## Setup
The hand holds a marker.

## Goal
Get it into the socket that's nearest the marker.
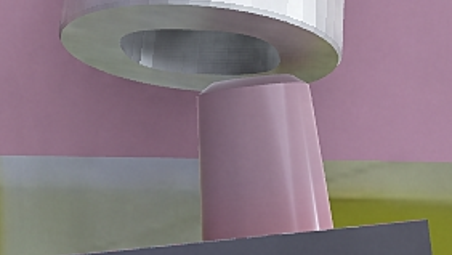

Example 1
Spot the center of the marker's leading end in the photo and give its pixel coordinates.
(252, 81)
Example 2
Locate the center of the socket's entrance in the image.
(200, 53)
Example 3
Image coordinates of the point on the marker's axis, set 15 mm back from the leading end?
(263, 188)
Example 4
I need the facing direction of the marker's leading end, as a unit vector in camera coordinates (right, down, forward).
[-0.11, -0.96, 0.24]
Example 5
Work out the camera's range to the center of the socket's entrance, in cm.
14.8 cm
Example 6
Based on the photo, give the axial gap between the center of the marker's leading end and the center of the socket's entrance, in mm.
2.8 mm
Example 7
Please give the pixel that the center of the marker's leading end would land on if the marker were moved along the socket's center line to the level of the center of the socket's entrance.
(253, 62)
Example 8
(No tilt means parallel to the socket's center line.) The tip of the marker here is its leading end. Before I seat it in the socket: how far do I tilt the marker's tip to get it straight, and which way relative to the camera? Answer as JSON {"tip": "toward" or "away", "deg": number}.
{"tip": "away", "deg": 9}
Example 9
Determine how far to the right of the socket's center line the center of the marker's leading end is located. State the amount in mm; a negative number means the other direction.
7.6
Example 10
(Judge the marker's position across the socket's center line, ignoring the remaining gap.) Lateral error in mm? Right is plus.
7.6 mm
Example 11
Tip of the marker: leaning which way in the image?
Left
